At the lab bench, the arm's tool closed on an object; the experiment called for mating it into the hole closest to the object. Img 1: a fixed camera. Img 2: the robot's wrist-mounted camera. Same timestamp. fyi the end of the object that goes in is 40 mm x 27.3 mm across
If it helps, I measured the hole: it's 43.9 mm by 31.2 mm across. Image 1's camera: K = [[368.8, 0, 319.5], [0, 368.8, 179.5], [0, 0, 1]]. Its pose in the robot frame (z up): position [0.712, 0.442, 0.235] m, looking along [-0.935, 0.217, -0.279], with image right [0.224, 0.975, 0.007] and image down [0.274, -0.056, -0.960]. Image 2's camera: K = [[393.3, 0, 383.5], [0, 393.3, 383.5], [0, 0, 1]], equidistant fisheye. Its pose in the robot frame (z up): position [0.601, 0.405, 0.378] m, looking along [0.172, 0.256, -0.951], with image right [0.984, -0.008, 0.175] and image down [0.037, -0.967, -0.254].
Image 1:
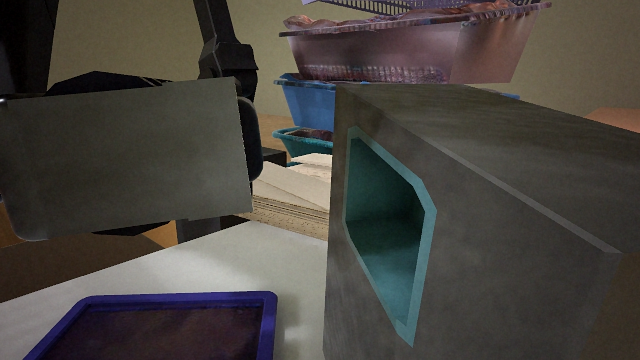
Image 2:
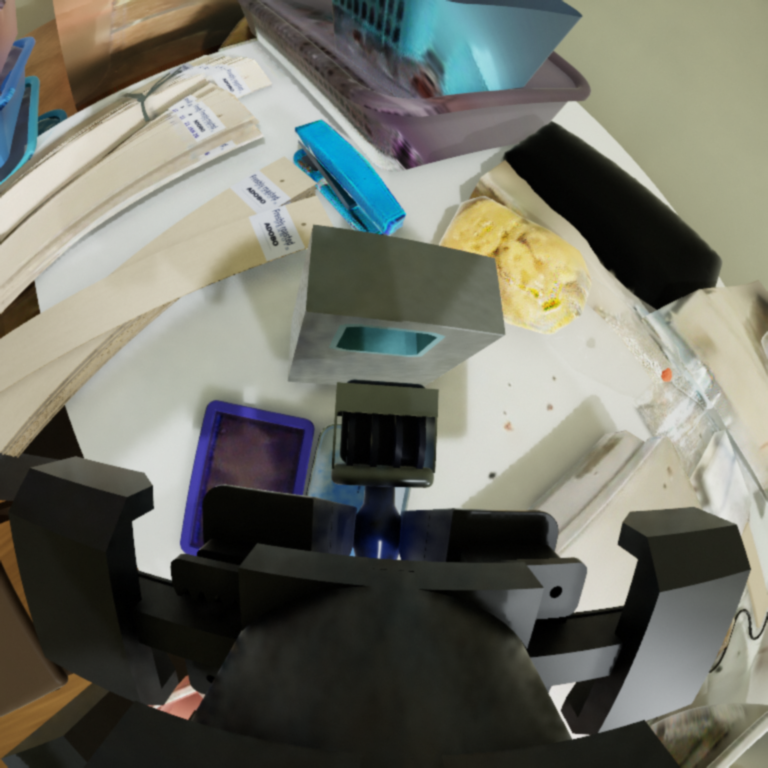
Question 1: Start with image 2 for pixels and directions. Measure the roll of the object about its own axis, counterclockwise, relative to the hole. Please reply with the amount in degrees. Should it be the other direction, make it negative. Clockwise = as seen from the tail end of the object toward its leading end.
10
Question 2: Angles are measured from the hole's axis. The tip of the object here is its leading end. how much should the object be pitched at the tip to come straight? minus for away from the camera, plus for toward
-5°
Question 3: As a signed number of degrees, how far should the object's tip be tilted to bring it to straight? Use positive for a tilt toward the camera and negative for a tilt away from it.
-5°
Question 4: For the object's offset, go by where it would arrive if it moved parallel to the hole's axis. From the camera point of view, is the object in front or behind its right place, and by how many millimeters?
In front, 21 mm
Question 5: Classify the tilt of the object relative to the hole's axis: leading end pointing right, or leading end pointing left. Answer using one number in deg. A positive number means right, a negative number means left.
3
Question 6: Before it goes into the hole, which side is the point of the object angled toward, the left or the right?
It's angled toward the right.
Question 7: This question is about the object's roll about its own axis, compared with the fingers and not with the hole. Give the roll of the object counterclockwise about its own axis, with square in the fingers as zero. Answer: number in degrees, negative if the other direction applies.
-6
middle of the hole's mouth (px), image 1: x=374, y=217
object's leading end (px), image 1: x=259, y=132
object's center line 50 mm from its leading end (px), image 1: x=9, y=160
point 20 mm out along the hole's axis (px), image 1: x=292, y=224
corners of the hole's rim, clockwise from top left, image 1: x=351, y=130, x=427, y=199, x=404, y=335, x=344, y=227
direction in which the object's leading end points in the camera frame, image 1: [0.98, -0.13, 0.15]
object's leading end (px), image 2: x=385, y=383
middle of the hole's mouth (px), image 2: x=385, y=342
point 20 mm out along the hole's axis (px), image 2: x=385, y=381
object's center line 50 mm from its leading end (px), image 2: x=379, y=503
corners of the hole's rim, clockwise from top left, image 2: x=347, y=325, x=439, y=335, x=415, y=356, x=334, y=348
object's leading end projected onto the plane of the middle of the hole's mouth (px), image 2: x=384, y=324
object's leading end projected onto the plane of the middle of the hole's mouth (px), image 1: x=372, y=129
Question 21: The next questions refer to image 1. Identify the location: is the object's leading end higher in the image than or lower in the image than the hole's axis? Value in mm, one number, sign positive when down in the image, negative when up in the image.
-21
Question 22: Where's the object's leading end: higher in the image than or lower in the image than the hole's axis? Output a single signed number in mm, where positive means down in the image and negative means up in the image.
-21
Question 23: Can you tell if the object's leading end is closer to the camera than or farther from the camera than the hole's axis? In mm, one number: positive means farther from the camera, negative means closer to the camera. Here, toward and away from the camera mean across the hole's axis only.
-2
